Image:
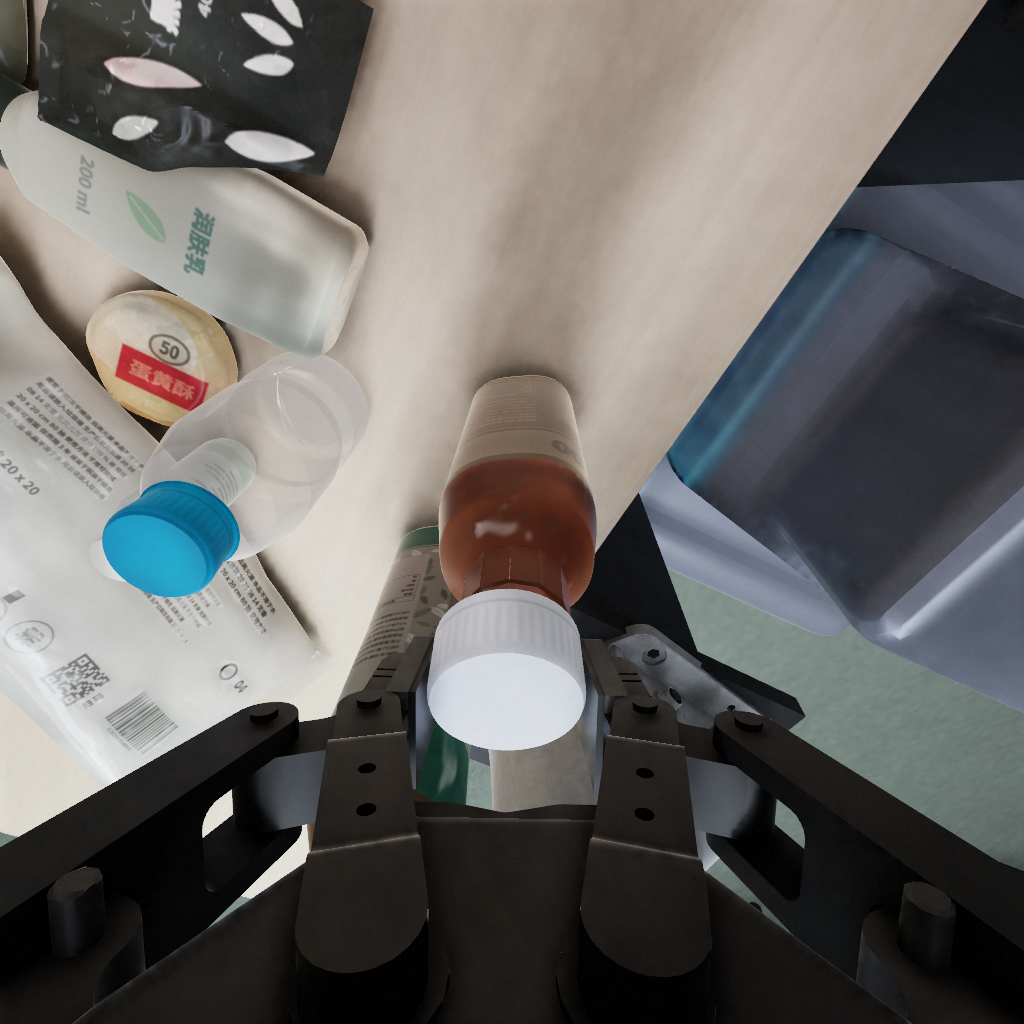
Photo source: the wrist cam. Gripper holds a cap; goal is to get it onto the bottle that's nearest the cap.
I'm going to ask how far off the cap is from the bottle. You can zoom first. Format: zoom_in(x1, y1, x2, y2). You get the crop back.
zoom_in(380, 510, 660, 790)
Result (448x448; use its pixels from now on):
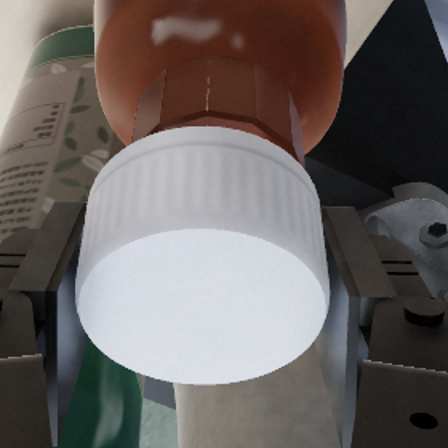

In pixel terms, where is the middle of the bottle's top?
[214, 183]

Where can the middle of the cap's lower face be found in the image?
[203, 207]

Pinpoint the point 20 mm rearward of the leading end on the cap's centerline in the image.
[202, 308]

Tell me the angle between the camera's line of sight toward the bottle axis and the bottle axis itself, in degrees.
41.4°

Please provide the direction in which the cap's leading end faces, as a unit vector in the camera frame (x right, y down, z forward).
[0.01, -0.56, 0.83]

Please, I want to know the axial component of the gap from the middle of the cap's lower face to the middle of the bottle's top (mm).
10.3 mm

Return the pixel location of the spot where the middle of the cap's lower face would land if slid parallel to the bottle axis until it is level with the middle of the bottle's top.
[206, 166]

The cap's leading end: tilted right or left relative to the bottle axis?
Left

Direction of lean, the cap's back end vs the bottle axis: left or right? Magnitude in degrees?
Right, 1.5°

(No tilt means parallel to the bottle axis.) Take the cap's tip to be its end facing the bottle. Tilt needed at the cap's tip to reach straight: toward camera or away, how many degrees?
Away, 4.4°

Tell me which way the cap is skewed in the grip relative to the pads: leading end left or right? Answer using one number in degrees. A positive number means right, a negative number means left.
-0.1

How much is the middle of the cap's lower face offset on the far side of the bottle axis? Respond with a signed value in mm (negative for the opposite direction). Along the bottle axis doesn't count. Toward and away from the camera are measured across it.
-3.9

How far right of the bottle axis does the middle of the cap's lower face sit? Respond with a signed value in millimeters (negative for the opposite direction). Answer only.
-1.6

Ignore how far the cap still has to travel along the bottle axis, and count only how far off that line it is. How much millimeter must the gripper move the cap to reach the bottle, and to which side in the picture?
1.6 mm to the right
